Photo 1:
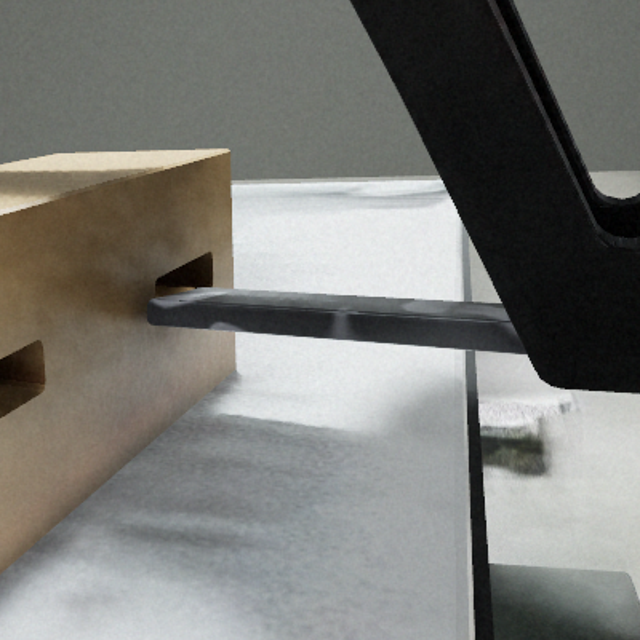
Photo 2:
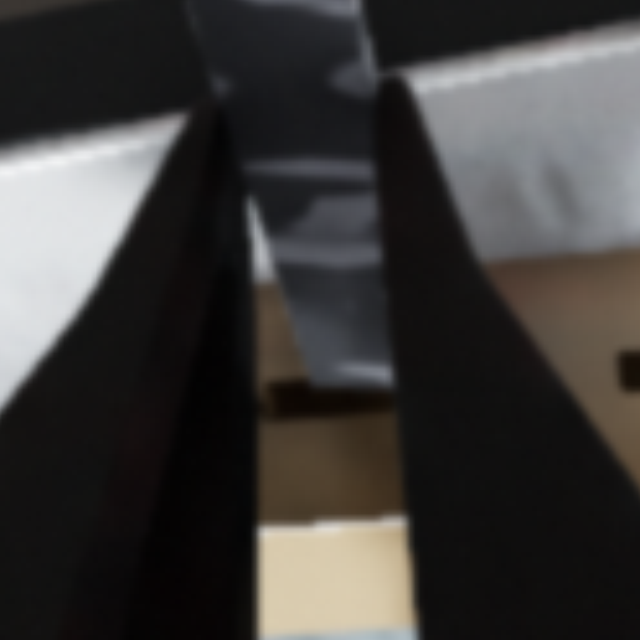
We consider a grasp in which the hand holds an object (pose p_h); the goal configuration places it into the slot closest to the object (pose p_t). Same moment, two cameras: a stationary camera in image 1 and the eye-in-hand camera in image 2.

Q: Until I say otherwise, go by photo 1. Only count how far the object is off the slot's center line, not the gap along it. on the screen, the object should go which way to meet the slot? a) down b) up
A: b
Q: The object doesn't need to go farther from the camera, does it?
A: Yes, it does.
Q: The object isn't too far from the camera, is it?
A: No, it isn't.
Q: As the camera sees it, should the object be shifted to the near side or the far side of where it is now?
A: the far side
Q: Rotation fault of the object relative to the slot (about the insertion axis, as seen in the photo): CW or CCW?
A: CW
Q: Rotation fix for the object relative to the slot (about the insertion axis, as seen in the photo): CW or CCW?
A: CCW
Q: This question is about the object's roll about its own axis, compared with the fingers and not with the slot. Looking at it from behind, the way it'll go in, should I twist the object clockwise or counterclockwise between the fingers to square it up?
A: counterclockwise
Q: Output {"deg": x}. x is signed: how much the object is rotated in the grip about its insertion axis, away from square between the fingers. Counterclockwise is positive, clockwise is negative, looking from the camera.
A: {"deg": -9}
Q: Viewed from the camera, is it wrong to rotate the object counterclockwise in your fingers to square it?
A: No
